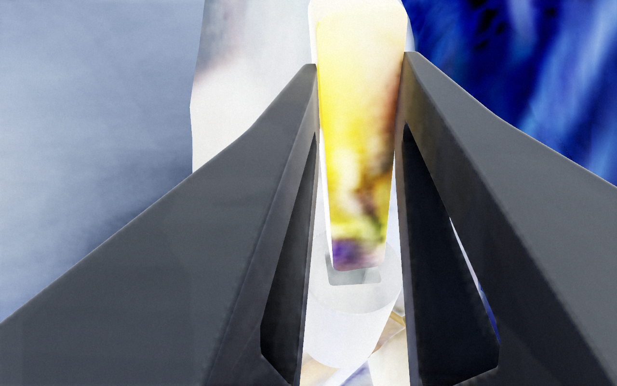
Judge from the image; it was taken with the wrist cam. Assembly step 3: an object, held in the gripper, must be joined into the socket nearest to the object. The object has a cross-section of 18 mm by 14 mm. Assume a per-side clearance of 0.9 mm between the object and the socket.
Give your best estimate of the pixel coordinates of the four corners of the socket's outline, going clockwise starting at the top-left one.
[323, 250], [373, 247], [382, 282], [329, 286]

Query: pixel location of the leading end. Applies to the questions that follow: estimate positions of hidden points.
[354, 254]

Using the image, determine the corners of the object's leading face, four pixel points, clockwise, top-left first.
[329, 242], [372, 236], [382, 267], [335, 274]

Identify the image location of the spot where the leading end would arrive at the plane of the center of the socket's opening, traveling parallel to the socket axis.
[350, 270]

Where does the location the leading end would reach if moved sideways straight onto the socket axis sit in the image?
[356, 249]

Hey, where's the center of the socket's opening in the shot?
[352, 266]

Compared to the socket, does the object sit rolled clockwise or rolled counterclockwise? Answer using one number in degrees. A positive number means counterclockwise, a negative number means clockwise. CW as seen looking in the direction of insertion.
0.7

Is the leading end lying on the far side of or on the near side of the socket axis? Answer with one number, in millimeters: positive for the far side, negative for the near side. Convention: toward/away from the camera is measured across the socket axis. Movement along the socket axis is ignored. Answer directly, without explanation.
-2.3

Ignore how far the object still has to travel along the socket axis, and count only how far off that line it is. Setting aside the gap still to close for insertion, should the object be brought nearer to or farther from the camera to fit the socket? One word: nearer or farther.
farther

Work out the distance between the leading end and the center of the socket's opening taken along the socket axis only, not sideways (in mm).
10.7 mm

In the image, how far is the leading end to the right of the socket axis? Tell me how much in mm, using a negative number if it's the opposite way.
-0.1

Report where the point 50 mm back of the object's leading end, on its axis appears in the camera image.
[354, 141]

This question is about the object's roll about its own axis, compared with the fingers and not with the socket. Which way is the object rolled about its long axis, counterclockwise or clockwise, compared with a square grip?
Counterclockwise

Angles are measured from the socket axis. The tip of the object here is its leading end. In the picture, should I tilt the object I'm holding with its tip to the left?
Yes

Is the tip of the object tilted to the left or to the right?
The tip is tilted to the right.

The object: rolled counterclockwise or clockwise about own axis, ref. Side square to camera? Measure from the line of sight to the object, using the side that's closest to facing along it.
Counterclockwise

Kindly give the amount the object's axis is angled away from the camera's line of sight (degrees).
35.5°

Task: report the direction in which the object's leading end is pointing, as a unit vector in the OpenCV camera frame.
[0.09, 0.71, 0.70]
